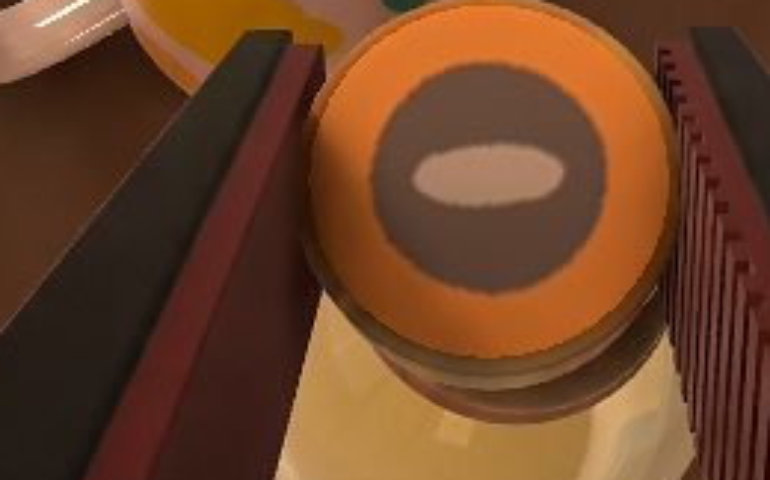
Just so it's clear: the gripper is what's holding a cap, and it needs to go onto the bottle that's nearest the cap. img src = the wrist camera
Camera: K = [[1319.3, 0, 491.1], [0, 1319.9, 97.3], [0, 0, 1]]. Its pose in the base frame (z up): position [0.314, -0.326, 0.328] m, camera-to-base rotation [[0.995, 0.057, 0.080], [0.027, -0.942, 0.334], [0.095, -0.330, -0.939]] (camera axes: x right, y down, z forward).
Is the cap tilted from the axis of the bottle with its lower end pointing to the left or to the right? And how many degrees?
5.9 degrees right
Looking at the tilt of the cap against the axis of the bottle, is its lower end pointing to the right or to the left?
right
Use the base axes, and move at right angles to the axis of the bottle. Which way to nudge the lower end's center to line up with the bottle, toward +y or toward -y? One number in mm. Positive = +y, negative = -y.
0.0
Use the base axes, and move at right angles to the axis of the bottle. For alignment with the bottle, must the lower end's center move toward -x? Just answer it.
no
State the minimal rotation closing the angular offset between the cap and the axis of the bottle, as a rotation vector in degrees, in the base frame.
[-4, 6, 0]
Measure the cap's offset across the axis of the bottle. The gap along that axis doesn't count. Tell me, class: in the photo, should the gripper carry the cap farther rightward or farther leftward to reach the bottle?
It should carry it farther rightward.
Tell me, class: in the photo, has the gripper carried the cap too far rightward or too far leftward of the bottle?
It has carried it too far leftward.
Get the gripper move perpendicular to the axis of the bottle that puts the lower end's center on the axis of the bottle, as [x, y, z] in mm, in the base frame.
[4.2, 0.0, 0.0]
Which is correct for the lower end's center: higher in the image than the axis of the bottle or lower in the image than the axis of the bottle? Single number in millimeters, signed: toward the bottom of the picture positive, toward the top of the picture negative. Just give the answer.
-0.1
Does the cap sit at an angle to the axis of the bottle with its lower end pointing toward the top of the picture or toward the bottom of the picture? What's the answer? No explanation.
up
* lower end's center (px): x=490, y=206
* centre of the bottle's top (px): x=520, y=240
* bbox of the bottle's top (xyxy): [354, 85, 684, 409]
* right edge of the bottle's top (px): x=684, y=243
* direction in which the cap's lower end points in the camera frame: [0.01, 0.27, 0.96]
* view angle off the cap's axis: 10.9 degrees
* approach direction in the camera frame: [-0.09, 0.33, 0.94]
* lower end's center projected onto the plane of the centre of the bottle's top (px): x=478, y=238
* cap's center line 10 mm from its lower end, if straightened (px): x=501, y=176
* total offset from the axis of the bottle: 4.2 mm
